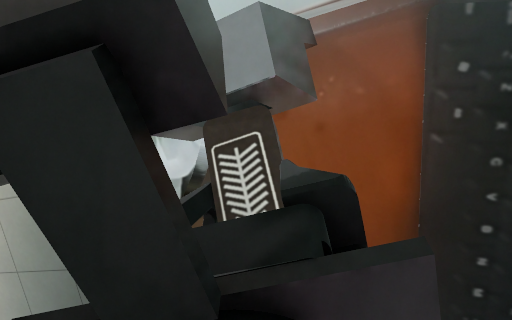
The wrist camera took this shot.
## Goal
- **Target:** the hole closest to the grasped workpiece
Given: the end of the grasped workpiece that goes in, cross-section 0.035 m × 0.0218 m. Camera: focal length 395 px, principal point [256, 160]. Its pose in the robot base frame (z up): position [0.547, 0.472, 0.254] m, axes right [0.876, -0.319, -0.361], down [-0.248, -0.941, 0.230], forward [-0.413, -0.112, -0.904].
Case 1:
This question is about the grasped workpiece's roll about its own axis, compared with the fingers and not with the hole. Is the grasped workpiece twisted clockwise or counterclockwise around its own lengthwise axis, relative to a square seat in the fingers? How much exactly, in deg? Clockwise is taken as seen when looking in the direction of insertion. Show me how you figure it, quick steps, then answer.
Across its leading end, its midline runs from [210, 126] to [267, 111]
Square in the fingers, that would run from [210, 127] to [267, 111]
So it's rolled about 1° clockwise
Answer: Clockwise, 1°

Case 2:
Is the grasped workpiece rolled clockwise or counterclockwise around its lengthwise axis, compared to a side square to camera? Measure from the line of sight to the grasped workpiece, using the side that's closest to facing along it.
Counterclockwise

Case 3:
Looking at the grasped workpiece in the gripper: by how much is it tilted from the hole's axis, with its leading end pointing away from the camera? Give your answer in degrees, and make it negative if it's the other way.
7

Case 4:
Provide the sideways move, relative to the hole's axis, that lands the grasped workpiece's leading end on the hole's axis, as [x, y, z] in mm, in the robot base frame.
[-3.8, 0.6, 1.9]

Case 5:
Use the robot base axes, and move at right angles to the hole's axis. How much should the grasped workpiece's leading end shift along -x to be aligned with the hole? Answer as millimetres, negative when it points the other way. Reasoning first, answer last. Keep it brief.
Move right ≈ -4.3 mm, along [0.89, -0.12, -0.43]
Move farther from the camera ≈ -0.1 mm, along [-0.45, -0.25, -0.86]
x: -4.3 × 0.89 + -0.1 × -0.45 = -3.8 mm
Answer: 3.8

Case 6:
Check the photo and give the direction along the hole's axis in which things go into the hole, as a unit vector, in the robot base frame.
[0.00, 0.96, -0.28]

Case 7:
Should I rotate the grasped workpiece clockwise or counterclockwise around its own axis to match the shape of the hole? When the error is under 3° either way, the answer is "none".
Counterclockwise
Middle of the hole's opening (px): [229, 115]
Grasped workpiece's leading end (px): [238, 119]
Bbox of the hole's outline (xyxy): [184, 99, 273, 128]
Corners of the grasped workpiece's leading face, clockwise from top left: [204, 119], [263, 103], [270, 118], [216, 133]
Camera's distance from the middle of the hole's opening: 20.6 cm
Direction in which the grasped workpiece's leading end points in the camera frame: [-0.21, -0.94, 0.27]
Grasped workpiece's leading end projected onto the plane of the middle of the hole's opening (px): [237, 113]
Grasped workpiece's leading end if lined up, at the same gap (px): [230, 120]
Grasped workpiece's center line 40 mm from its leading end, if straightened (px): [254, 194]
